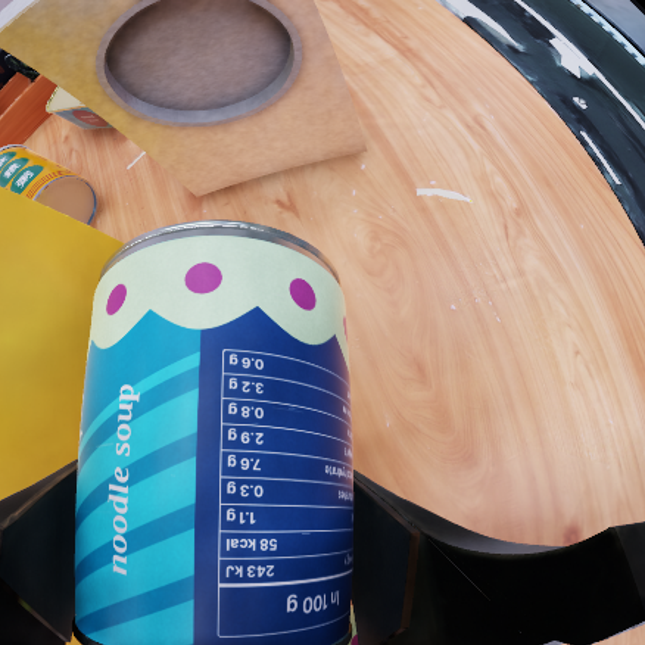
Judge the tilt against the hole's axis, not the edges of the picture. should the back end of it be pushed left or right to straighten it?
right
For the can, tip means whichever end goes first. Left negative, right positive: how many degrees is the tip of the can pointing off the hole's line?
6.0°
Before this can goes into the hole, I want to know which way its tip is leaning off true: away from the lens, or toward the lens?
Away from the lens
